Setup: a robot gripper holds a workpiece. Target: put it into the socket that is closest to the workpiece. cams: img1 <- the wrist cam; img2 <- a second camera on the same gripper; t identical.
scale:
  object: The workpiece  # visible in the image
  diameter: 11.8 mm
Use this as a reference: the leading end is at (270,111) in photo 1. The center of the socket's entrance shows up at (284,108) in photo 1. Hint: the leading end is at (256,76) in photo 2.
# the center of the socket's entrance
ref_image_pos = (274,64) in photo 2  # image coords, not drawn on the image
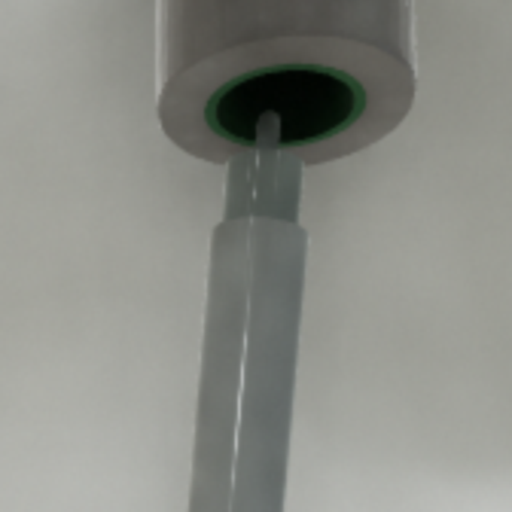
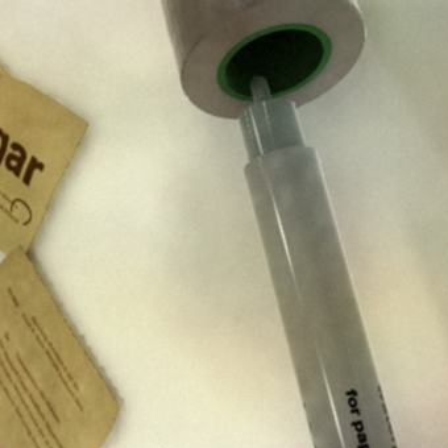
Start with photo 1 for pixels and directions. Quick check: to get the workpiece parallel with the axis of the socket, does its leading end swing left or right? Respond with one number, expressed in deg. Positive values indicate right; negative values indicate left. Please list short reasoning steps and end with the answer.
Leading end at (270,111)
30 mm back along its center line: (248,356)
If it were straight, that would be at (273,350)
The difference has a component of 25.2 px left
At about 8.66 px/mm, that's 25.2 / 8.66 = 2.9 mm
Its tail end leans asin(2.9 / 30) = 6° that way, so its leading end points right
=> -6

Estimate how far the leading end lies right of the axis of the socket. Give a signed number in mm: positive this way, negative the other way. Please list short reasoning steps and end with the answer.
Leading end at (270,111), socket at (284,108)
Gap along the axis ≈ 2.1 mm
Pushed straight in, it lands at (269,95)
Its miss has a component of 14.7 px left
Scale that way ≈ 8.45 px/mm
Offset = 14.7 / 8.45 = 1.7 mm
=> -1.7

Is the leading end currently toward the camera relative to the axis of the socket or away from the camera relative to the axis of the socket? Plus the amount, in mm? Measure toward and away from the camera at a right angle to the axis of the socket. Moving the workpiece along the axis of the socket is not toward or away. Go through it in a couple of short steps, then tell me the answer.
Photo 1: leading end at (270,111), socket at (284,108)
Photo 2: leading end at (256,76), socket at (274,64)
Let g be the gap along the axis, d the offset away from photo 1's camera, and s the offset to the right in photo 1
s ≈ -1.7 mm
In photo 1 it looks 0.3 mm out along the axis: 0.87 g + 0.49 d = 0.3
In photo 2 it looks -3.3 mm across the axis (right is positive): 0.57 d + 0.82 s = -3.3
Solving: g = 2.2 mm, d = -3.3 mm
=> Toward, 3.3 mm

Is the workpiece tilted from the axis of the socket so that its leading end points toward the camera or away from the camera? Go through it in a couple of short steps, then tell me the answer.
If it were straight, the workpiece would be seen about 61° from end-on
It's seen about 65° from end-on
Its tail end leans 65 - 61 = 4° away from the camera, so its leading end points toward the camera
=> Toward
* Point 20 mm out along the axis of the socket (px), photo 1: (287,263)
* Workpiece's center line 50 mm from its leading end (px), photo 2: (339,386)
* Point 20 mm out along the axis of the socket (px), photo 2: (308,169)
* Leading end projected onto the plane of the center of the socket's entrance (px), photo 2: (253,66)

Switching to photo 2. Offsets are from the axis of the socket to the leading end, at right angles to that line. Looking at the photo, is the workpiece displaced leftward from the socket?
Yes

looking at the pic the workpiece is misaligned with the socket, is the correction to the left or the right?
to the right
